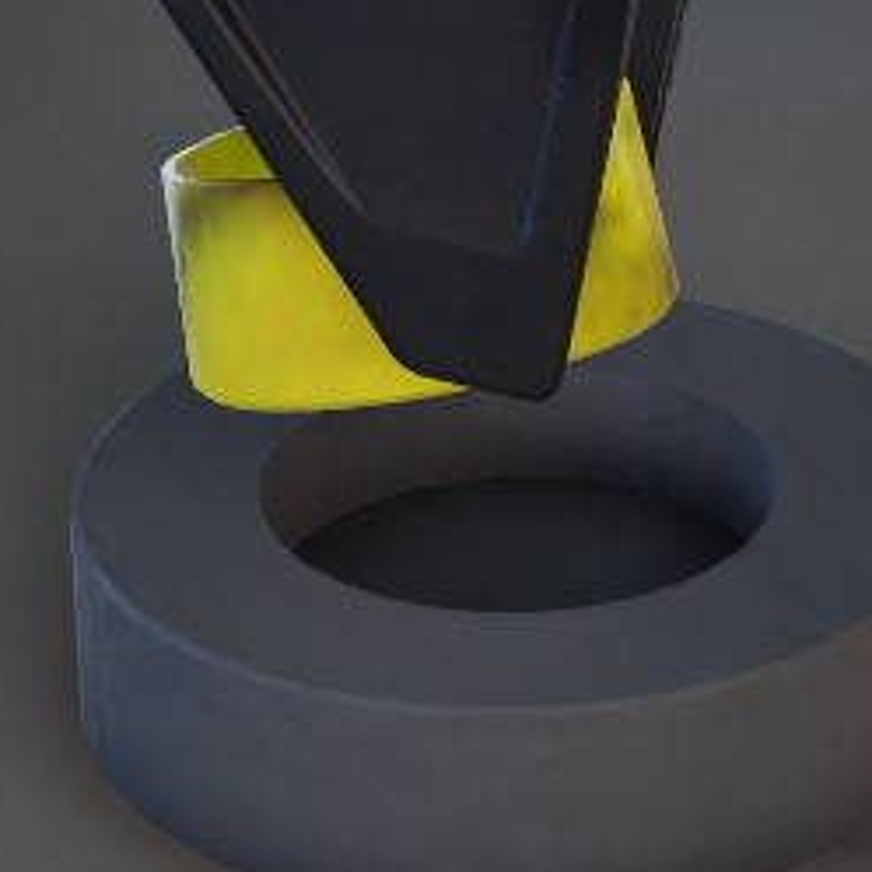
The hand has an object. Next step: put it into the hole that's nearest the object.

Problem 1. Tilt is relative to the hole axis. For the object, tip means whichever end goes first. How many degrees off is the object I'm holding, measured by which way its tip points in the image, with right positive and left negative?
9°
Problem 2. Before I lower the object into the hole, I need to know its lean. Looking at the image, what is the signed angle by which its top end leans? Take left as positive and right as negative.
9°
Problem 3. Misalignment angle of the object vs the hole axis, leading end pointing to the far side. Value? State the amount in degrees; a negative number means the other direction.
-15
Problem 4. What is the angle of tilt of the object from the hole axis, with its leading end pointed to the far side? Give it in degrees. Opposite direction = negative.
-15
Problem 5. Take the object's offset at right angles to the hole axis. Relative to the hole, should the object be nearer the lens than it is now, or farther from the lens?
Farther
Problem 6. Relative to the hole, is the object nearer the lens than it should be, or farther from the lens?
Nearer
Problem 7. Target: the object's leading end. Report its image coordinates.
(437, 345)
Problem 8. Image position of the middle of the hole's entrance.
(518, 484)
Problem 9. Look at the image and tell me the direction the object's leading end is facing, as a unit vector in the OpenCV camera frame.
[0.18, 0.96, 0.19]
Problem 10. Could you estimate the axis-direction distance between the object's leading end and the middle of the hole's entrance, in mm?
18
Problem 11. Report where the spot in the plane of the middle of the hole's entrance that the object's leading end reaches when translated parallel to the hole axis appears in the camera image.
(443, 542)
